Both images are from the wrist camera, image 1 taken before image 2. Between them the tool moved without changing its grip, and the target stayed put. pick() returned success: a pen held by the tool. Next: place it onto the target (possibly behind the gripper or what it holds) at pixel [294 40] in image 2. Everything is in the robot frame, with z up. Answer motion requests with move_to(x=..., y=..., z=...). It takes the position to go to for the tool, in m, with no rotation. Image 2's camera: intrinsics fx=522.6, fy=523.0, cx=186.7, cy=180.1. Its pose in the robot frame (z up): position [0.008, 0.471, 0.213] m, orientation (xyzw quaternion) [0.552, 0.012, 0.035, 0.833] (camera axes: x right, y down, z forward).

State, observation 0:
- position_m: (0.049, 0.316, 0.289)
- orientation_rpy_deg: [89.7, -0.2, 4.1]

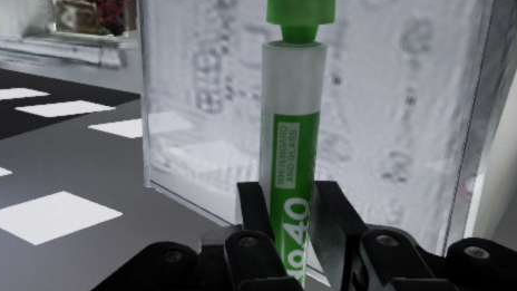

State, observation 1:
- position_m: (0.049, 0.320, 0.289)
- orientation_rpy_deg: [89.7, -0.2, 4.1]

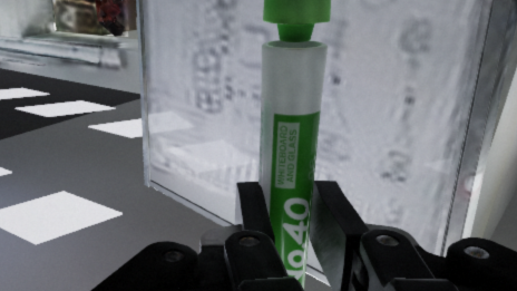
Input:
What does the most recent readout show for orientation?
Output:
[89.7, -0.2, 4.1]
